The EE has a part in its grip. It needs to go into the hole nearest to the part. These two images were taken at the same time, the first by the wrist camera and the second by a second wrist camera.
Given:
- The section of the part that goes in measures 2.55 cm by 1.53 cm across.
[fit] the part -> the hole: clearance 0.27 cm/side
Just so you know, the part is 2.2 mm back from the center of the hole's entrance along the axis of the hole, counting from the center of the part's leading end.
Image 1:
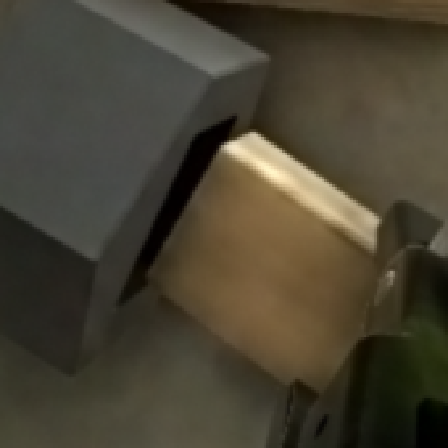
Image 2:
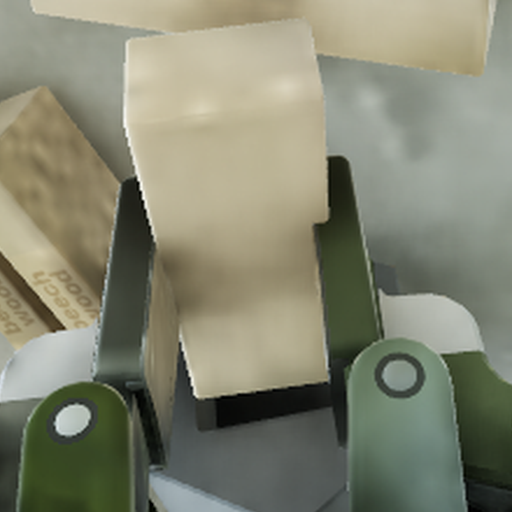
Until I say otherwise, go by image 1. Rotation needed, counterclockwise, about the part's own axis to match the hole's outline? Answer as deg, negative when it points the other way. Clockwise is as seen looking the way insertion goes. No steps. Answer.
1
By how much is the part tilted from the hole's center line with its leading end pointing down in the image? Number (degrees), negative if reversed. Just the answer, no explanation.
-4
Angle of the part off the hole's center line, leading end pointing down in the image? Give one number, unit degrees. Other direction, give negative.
-4
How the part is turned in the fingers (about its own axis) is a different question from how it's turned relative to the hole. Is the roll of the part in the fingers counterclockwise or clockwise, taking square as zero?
Counterclockwise
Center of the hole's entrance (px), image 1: (178, 209)
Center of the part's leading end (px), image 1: (198, 202)
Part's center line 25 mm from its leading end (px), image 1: (333, 294)
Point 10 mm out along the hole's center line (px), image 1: (233, 240)
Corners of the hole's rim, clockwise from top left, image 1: (195, 133), (239, 113), (163, 272), (111, 313)
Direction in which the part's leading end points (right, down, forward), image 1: [-0.83, -0.53, 0.18]
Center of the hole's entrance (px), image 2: (275, 360)
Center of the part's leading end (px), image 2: (261, 350)
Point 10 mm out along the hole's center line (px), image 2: (266, 333)
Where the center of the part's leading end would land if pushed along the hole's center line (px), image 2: (263, 356)
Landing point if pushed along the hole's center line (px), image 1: (186, 195)
